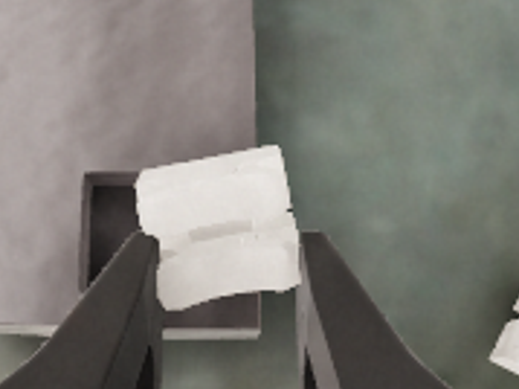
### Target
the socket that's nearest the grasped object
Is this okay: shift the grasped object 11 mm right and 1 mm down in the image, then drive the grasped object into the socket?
No. That move goes the wrong way. Swing the grasped object's tail end 27 deg up in the image, pivoting on its lower end. Roll it 11 deg clockwise, as seen from its tail end. Shift the grasped object 11 mm left and 1 mm down in the image. Then slide it straight in.
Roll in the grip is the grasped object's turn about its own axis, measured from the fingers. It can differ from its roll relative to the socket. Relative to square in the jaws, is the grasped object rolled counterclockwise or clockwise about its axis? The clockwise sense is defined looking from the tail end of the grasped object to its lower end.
counterclockwise
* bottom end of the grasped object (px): (222, 215)
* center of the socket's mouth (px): (150, 232)
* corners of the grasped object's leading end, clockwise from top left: (141, 169), (278, 143), (301, 258), (167, 283)
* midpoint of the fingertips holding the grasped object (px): (229, 265)
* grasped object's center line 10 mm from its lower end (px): (220, 235)
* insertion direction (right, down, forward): [0.00, 0.47, 0.88]
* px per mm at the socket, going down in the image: 6.6
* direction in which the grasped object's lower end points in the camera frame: [0.02, 0.02, 1.00]
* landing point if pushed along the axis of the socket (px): (222, 225)
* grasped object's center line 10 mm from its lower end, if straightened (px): (221, 199)
